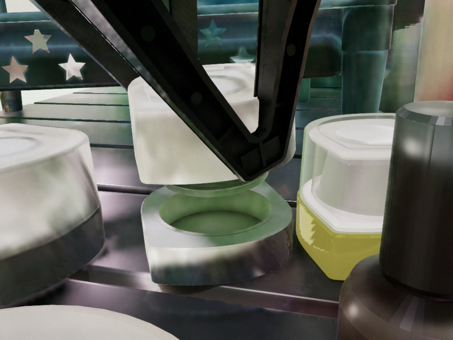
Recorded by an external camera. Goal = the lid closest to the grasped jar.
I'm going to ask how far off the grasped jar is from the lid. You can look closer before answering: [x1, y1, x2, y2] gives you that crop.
[80, 80, 320, 320]
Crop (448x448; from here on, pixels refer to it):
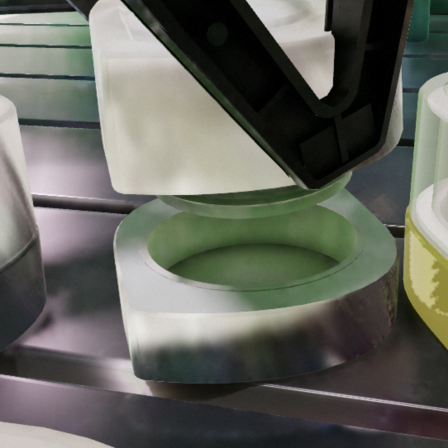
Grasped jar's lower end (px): (251, 170)
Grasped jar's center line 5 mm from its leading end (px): (249, 144)
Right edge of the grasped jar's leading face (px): (351, 163)
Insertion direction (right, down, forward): [0.03, 0.94, 0.33]
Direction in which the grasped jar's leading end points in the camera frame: [0.05, 0.91, 0.42]
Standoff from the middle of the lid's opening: 12.6 mm
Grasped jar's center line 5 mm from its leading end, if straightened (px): (250, 143)
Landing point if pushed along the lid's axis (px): (253, 235)
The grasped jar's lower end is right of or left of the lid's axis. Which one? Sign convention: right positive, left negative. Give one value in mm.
0.2
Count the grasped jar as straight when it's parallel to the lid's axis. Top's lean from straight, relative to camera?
5° toward the camera.
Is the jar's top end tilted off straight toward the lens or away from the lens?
Toward the lens, 5 degrees.
